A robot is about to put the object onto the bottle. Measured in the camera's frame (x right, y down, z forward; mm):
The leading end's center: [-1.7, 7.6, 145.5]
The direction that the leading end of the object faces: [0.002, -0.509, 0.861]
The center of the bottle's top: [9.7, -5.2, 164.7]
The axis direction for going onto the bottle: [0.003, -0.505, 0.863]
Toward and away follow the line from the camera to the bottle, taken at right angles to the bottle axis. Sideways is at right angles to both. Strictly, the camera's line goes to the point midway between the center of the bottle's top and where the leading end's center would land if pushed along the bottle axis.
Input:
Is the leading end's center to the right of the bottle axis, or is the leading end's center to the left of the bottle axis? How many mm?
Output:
Left, 11.4 mm
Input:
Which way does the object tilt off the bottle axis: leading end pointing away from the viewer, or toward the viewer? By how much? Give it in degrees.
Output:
0°
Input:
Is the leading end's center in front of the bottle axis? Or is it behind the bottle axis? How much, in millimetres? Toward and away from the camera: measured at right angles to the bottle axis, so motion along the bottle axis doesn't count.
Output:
Behind, 0.9 mm
